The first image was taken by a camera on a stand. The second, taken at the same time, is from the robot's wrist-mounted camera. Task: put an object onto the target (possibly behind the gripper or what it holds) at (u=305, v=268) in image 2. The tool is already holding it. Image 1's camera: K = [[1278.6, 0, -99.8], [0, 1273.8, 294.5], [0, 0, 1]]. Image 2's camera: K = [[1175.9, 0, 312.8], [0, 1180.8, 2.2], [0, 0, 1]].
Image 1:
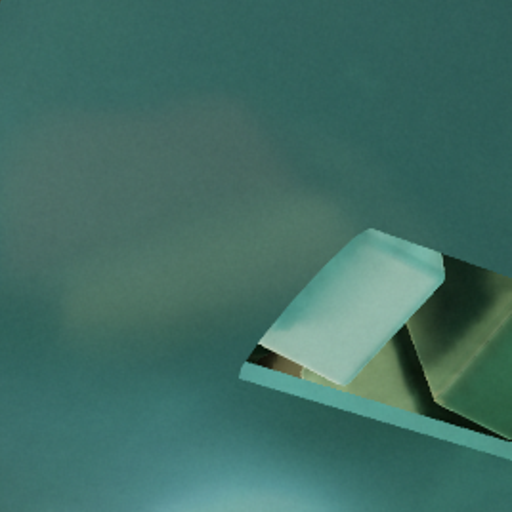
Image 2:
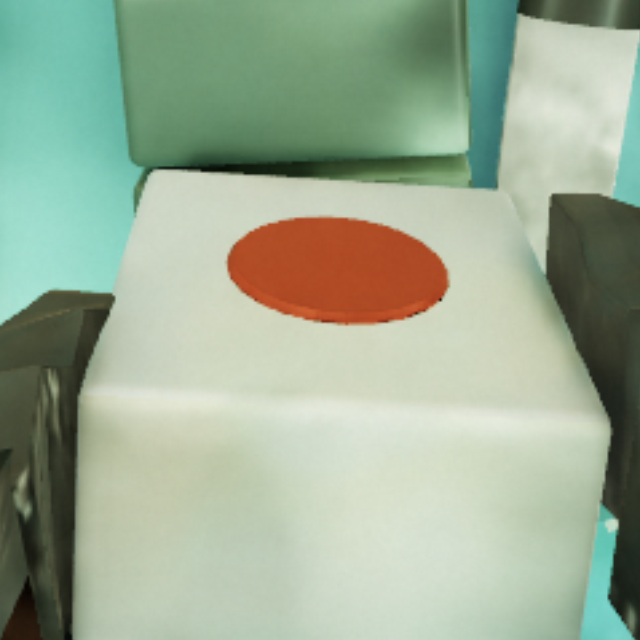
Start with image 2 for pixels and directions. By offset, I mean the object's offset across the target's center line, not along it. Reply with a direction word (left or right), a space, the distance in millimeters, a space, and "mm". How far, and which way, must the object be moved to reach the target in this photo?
left 2 mm
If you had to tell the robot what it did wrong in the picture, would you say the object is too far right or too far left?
I'd say it's too far right.
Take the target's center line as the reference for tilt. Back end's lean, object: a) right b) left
a
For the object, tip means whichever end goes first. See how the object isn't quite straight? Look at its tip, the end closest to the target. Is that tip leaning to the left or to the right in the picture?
Left
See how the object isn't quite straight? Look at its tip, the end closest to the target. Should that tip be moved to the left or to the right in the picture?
Right
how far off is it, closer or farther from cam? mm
closer, 3 mm
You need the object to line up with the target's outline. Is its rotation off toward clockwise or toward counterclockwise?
It's off toward clockwise.
